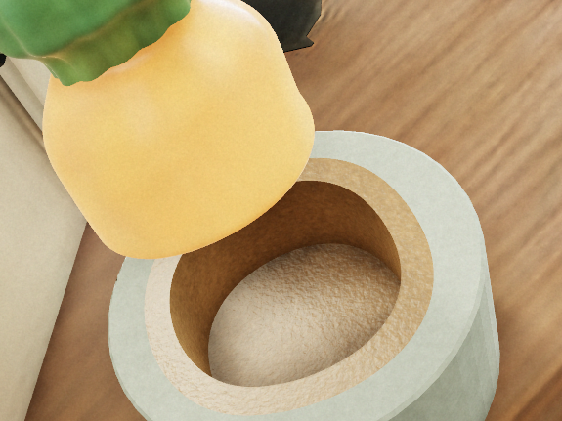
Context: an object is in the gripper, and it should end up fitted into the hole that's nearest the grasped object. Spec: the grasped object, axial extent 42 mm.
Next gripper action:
Swing the object's back end 9° toward the camera, pivoting on its lower end. Move the object 2.5 mm right and 7.5 mm toward the camera. Then push it straight in.

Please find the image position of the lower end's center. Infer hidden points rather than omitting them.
(202, 167)

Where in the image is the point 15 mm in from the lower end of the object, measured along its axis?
(155, 89)

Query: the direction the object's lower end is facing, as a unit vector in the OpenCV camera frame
[0.45, 0.56, 0.69]

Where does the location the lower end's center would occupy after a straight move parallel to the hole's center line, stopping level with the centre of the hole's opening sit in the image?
(251, 256)
